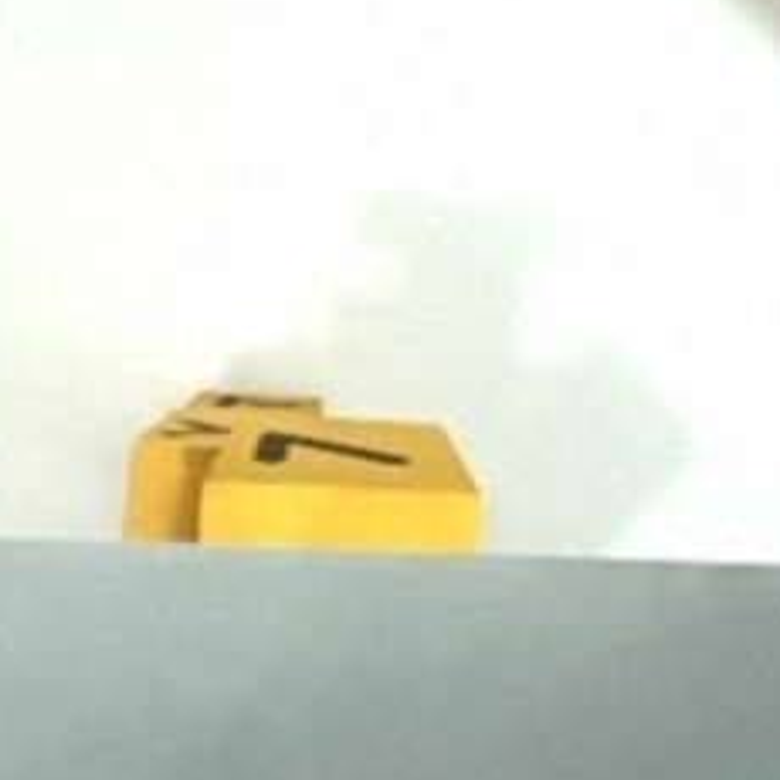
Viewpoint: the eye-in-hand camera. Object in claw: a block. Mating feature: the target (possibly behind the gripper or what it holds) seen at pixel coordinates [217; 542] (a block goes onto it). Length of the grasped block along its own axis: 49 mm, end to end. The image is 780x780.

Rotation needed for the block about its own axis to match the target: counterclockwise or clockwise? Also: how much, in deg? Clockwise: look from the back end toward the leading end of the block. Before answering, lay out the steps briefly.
Across its leading end, its midline runs from (233, 513) to (435, 523)
Matched to the target, that would run from (233, 511) to (434, 524)
So it's rolled about 1° counterclockwise
=> clockwise, 1°
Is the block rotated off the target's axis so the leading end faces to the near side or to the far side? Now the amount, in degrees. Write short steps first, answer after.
Leading end at (335, 518)
10 mm back along its center line: (335, 535)
If it were straight, that would be at (336, 532)
The difference has a component of 2.5 px to the far side
At about 4.45 px/mm, that's 2.5 / 4.45 = 0.6 mm
Its back end leans asin(0.6 / 10) = 3° that way, so its leading end points to the near side
=> near side, 3°
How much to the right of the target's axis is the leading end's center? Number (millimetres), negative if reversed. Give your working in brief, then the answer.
Leading end at (335, 518), target at (217, 542)
Gap along the axis ≈ 17.3 mm
Pushed straight on, it lands at (334, 496)
Its miss has a component of 105.8 px right
Scale that way ≈ 3.77 px/mm
Offset = 105.8 / 3.77 = 28.1 mm
=> 28.1
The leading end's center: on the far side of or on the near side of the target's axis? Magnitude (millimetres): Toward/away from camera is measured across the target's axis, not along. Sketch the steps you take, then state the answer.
Leading end at (335, 518), target at (217, 542)
Gap along the axis ≈ 17.3 mm
Pushed straight on, it lands at (334, 496)
Its miss has a component of 63.5 px to the near side
Scale that way ≈ 3.85 px/mm
Offset = 63.5 / 3.85 = 16.5 mm
=> near side, 16.5 mm
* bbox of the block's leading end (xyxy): [225, 411, 442, 622]
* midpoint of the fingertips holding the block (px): (336, 545)
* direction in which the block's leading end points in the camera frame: [-0.08, 0.00, 1.00]
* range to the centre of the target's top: 20.6 cm
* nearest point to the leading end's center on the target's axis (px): (206, 569)
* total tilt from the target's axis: 3°
